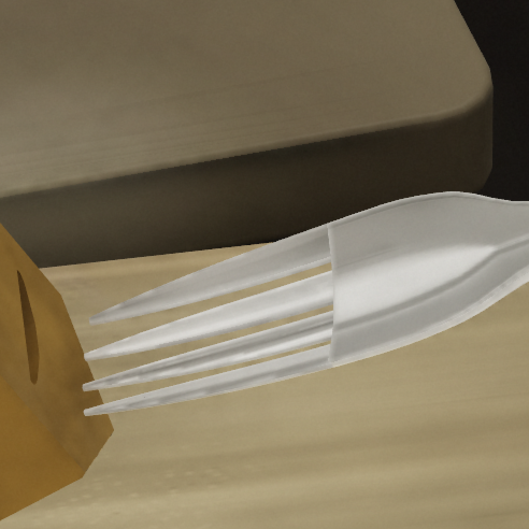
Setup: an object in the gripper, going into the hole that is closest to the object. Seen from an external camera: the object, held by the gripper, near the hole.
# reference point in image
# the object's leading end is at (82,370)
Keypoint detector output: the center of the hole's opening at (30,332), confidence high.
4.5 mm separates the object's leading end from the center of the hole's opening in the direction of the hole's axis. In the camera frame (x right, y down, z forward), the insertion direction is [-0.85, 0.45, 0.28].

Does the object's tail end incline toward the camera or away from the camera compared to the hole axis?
Toward
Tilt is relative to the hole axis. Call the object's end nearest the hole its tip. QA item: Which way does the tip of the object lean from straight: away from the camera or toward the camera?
The tip leans 3.6° away from the camera.
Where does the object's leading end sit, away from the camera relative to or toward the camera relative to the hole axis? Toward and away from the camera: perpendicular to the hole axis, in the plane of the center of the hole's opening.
Toward
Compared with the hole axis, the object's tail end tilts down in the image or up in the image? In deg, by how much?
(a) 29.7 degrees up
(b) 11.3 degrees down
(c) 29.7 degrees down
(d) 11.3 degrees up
b
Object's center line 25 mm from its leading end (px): (257,320)
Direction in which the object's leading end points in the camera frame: [-0.91, 0.26, 0.33]
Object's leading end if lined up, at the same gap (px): (59,316)
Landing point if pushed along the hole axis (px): (54,386)
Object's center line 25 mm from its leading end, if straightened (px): (245,283)
